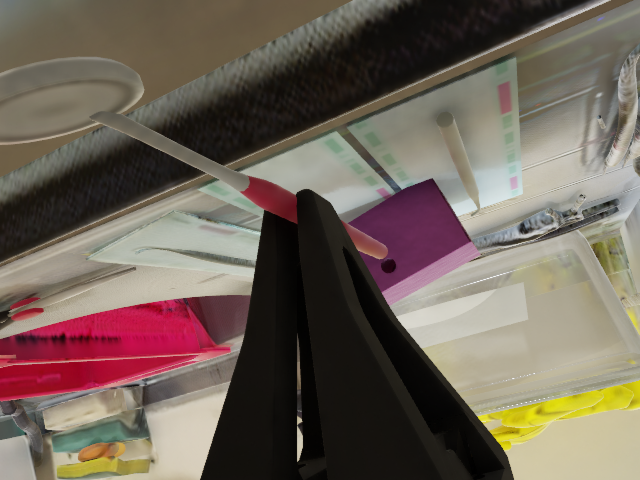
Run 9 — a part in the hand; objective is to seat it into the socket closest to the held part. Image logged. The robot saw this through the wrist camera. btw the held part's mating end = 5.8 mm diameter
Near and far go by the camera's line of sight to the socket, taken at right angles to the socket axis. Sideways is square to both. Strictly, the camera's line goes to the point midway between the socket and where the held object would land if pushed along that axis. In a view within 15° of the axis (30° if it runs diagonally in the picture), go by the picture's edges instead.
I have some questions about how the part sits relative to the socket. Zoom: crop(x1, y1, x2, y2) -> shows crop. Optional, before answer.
crop(350, 210, 450, 310)
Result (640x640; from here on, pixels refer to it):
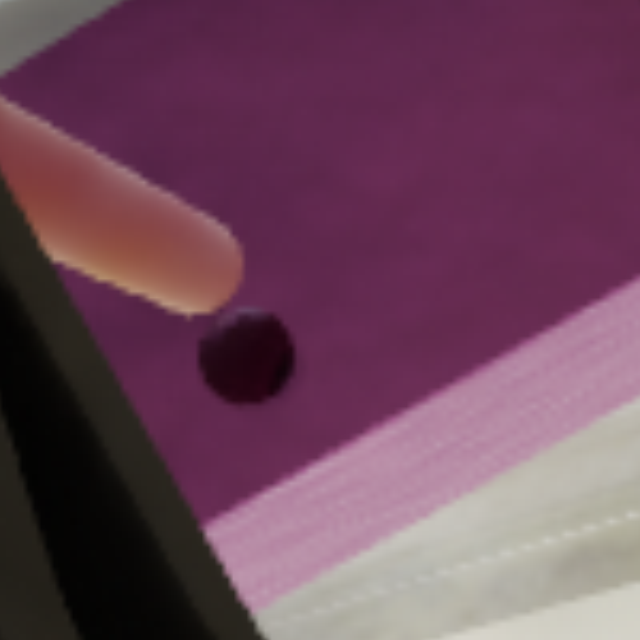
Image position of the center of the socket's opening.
[246, 356]
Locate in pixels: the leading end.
[199, 268]
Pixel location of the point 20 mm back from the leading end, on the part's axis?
[90, 216]
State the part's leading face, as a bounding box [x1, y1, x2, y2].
[153, 221, 247, 316]
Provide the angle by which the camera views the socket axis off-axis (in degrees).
16
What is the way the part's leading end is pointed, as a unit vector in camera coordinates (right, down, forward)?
[0.38, 0.15, 0.91]
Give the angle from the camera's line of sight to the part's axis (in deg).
18
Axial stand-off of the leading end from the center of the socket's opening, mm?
31.8 mm
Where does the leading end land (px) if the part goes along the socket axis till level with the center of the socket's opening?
[328, 334]
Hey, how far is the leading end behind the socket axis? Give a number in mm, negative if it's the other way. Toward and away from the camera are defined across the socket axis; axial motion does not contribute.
-4.3
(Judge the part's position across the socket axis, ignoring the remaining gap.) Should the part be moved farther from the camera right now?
Yes
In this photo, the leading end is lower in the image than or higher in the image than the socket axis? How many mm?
3.6 mm higher
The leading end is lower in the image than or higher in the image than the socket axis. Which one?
higher
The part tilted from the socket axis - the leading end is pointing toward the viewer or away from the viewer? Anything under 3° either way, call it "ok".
ok
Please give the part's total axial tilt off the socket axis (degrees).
1
